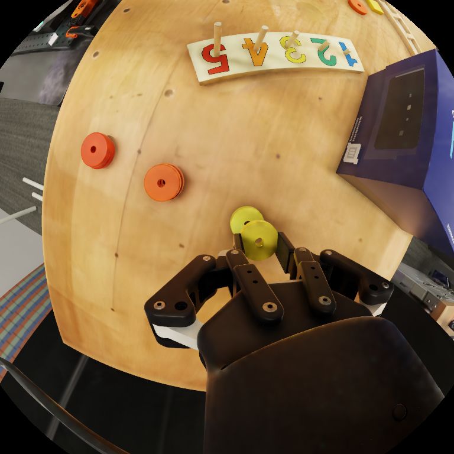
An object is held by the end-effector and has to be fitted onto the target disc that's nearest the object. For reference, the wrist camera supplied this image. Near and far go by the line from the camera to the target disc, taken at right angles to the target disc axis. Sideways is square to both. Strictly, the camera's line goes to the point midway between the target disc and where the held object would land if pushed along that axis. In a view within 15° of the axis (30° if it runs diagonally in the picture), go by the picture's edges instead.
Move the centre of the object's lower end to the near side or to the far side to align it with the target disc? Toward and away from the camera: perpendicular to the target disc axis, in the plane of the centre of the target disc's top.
near side
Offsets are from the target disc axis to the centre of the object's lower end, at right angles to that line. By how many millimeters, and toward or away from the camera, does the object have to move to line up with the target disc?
8 mm toward the camera.
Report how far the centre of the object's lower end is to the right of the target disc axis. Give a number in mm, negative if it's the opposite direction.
1
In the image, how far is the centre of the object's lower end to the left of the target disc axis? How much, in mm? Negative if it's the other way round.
-1
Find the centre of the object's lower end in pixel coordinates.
(257, 239)
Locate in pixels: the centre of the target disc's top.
(247, 224)
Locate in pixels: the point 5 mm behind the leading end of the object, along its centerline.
(258, 240)
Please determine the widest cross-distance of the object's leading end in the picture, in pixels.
39 px
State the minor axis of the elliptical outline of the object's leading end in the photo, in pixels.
37 px
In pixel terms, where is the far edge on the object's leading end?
(266, 254)
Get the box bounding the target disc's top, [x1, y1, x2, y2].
[230, 207, 264, 240]
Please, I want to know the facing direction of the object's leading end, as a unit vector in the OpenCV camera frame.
[-0.01, -0.24, 0.97]
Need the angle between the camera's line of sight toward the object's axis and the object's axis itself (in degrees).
20.0°
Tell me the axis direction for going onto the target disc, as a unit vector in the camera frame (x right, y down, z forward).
[-0.06, -0.31, 0.95]
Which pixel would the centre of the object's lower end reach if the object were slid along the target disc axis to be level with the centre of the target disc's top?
(252, 229)
